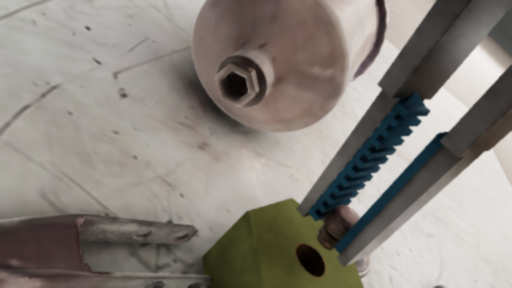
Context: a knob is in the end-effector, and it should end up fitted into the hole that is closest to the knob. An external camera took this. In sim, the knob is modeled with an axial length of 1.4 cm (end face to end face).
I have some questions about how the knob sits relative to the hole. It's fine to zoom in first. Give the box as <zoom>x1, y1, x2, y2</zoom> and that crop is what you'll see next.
<zoom>250, 178, 360, 288</zoom>
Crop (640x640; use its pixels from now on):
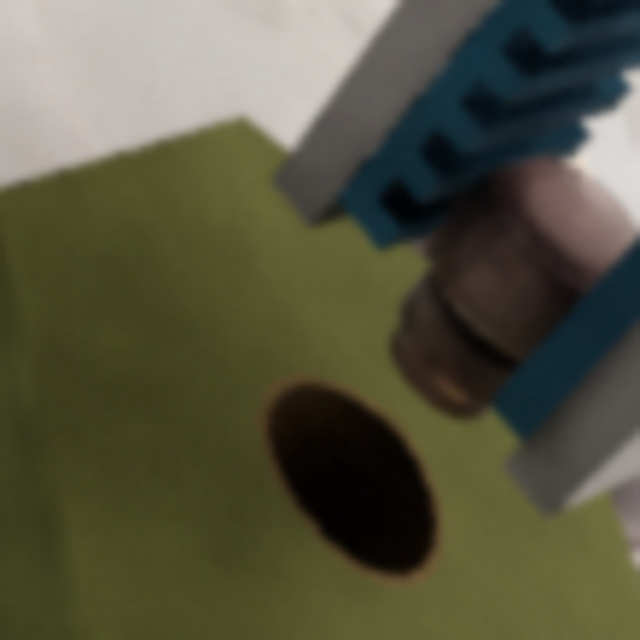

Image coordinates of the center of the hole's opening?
[355, 475]

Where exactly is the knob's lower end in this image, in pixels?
[440, 371]

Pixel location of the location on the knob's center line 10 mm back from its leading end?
[539, 262]

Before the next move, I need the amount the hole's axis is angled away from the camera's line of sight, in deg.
55.7

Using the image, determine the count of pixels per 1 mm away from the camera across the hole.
9.6

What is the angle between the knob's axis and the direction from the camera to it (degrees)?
55.9

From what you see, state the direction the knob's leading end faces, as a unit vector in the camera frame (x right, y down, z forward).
[-0.48, 0.72, 0.50]

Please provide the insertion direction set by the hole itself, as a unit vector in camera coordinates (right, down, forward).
[-0.58, 0.65, 0.49]

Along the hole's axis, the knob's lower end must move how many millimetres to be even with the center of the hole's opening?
8.3 mm

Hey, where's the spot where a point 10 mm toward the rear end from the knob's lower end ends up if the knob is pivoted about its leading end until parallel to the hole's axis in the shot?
[556, 274]

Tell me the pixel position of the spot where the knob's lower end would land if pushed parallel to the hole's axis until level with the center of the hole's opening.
[350, 447]

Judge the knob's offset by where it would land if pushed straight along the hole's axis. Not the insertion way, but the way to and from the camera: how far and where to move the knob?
1.4 mm closer to the camera

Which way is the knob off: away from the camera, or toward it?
away

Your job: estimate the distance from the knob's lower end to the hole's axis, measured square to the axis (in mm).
2.0
